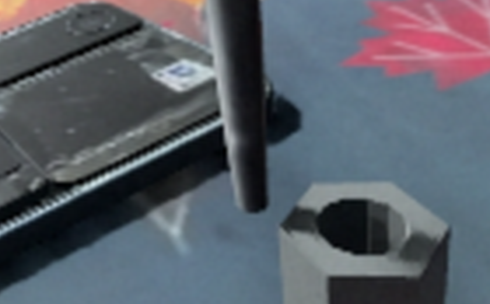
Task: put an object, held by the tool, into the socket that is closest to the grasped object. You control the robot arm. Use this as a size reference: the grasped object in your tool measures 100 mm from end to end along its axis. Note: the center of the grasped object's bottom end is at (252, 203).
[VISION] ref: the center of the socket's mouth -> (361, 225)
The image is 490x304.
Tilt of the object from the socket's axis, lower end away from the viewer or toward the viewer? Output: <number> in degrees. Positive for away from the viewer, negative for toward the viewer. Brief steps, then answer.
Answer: If it were straight, the object would be seen about 50° from end-on
It's seen about 50° from end-on
Its upper end leans 50 - 50 = 0°
=> 0
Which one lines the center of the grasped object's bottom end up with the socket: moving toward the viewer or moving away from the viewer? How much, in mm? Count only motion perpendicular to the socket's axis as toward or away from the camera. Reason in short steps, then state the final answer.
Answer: Lower end at (252, 203), socket at (361, 225)
Gap along the axis ≈ 0.5 mm
Pushed straight in, it lands at (252, 206)
Its miss has a component of 15.9 px away from the viewer
Scale that way ≈ 5.95 px/mm
Offset = 15.9 / 5.95 = 2.7 mm
=> toward, 2.7 mm
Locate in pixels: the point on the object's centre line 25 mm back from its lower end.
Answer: (234, 10)
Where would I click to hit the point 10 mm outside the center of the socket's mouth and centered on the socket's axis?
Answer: (361, 150)
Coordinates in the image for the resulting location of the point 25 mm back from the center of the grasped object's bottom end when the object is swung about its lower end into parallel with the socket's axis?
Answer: (234, 9)
